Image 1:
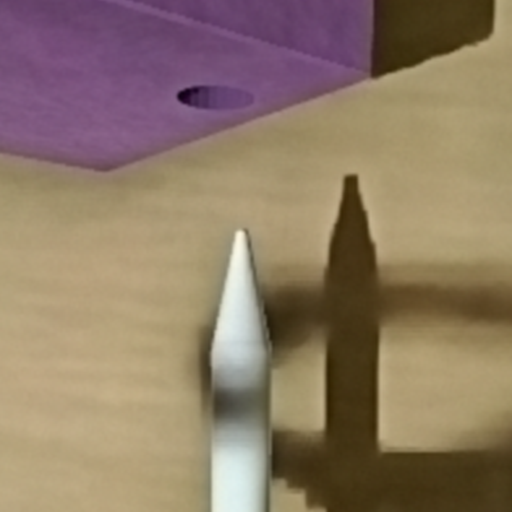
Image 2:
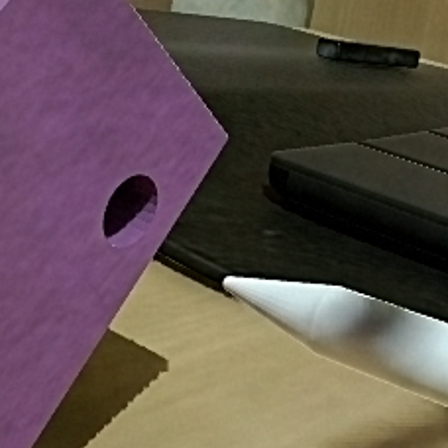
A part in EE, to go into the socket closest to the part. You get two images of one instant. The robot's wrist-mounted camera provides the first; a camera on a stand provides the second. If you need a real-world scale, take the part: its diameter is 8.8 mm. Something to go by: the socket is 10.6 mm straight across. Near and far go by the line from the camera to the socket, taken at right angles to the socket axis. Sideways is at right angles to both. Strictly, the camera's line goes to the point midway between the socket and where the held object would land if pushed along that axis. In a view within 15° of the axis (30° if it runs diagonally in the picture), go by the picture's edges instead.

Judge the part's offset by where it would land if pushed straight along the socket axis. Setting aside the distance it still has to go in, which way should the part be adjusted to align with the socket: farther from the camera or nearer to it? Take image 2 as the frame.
Nearer

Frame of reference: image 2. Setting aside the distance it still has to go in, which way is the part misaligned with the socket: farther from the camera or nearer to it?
Farther

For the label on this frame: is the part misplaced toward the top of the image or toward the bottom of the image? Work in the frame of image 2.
Bottom

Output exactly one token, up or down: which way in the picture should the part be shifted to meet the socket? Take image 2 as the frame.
up

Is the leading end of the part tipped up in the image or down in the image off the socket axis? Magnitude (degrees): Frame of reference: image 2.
3 degrees down
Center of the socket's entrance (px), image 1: [216, 98]
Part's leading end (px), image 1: [241, 229]
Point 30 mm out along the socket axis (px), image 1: [214, 328]
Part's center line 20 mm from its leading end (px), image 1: [241, 371]
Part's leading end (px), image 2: [225, 281]
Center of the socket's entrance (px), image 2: [131, 211]
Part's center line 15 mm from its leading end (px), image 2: [316, 316]
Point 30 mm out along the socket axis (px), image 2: [303, 285]
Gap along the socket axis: 16 mm
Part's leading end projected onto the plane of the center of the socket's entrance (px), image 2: [142, 244]
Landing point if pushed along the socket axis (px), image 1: [243, 111]

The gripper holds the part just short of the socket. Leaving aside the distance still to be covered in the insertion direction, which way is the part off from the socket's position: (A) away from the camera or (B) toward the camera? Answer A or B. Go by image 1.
A

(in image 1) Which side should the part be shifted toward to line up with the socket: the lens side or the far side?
the lens side

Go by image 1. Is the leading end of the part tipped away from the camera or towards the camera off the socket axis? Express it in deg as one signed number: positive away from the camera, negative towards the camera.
4

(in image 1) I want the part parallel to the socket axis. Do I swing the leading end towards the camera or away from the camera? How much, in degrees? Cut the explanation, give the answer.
4 degrees towards
